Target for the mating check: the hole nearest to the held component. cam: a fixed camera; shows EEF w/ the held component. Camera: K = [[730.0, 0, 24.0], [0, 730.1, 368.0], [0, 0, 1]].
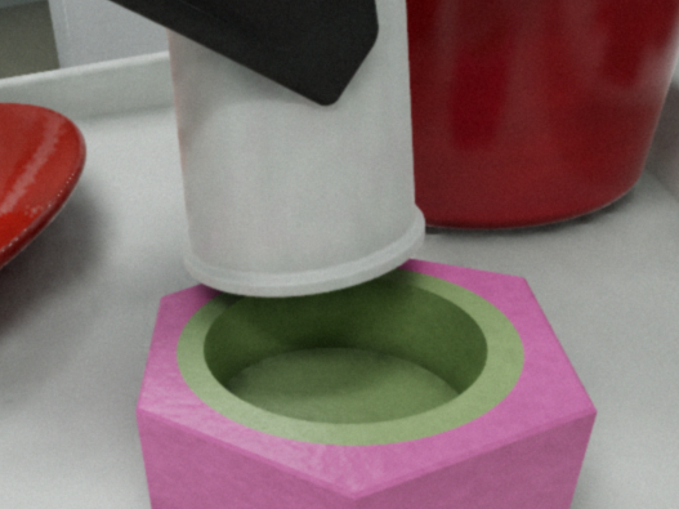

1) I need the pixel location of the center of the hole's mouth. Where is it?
(335, 340)
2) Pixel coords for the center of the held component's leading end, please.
(297, 243)
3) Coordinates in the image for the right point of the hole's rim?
(486, 339)
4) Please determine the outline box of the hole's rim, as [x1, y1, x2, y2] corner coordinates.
[203, 276, 487, 424]
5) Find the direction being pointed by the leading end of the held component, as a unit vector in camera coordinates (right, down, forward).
[0.26, 0.83, 0.50]
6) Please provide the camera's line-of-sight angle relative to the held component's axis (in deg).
65 degrees
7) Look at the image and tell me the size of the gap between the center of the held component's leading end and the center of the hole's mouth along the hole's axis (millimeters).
8.0 mm
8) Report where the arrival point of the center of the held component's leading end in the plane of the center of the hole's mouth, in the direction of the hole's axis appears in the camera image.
(297, 277)
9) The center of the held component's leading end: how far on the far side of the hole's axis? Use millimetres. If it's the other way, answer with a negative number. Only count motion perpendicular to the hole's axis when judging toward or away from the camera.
+23.7
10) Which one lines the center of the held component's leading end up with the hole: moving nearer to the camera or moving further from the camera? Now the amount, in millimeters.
Nearer, 23.7 mm
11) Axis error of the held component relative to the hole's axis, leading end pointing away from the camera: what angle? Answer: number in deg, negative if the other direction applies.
-2
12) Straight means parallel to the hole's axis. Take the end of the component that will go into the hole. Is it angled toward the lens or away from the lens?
Toward the lens
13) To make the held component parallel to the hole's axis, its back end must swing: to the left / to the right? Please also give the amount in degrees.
Right, 4 degrees
